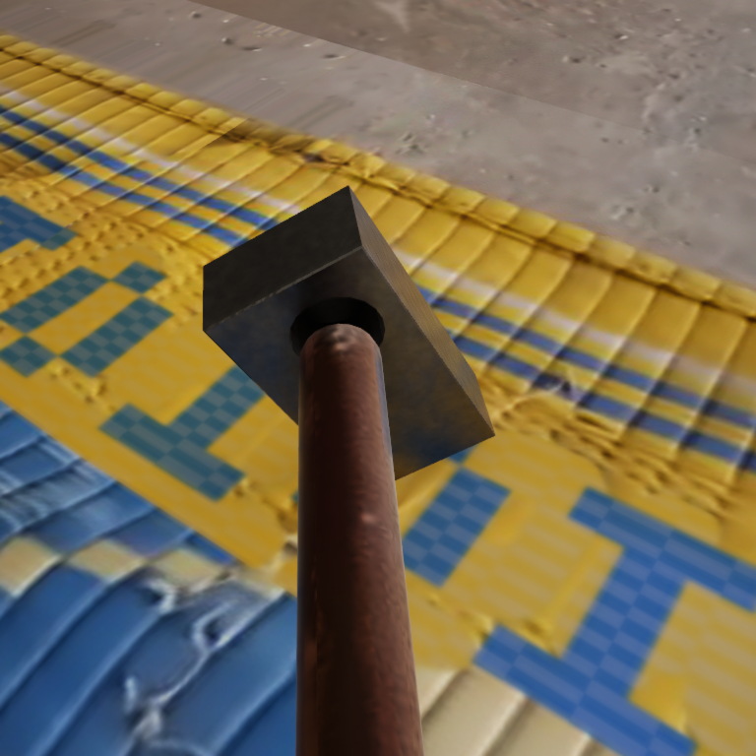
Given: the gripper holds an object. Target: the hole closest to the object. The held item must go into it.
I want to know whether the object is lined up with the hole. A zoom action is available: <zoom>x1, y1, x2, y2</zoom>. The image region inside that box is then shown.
<zoom>190, 230, 590, 630</zoom>
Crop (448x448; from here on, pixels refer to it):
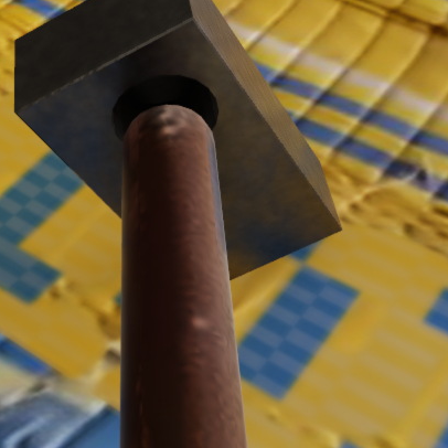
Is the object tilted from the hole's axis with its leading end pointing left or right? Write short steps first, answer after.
Leading end at [168, 137]
50 mm back along its center line: [176, 296]
If it were straight, that would be at [196, 305]
The difference has a component of 18.2 px left
At about 4.98 px/mm, that's 18.2 / 4.98 = 3.7 mm
Its tail end leans asin(3.7 / 50) = 4° that way, so its leading end points right
So: Right
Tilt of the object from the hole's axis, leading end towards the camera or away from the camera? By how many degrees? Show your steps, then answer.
Leading end at [168, 137]
50 mm back along its center line: [176, 296]
If it were straight, that would be at [196, 305]
The difference has a component of 11.1 px towards the camera
At about 2.98 px/mm, that's 11.1 / 2.98 = 3.7 mm
Its tail end leans asin(3.7 / 50) = 4° that way, so its leading end points away from the camera
So: 4° away
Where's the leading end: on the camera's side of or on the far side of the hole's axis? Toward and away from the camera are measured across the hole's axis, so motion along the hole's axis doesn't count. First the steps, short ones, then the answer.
Leading end at [168, 137], hole at [165, 116]
Gap along the axis ≈ 2.4 mm
Pushed straight in, it lands at [167, 131]
Its miss has a component of 14.4 px away from the camera
Scale that way ≈ 3.07 px/mm
Offset = 14.4 / 3.07 = 4.7 mm
So: Far side
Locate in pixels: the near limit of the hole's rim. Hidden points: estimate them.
[158, 75]
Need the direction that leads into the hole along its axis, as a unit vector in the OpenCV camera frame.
[-0.15, -0.70, 0.70]
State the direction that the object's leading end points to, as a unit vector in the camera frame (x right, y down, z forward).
[-0.07, -0.66, 0.75]
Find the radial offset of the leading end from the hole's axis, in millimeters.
4.7
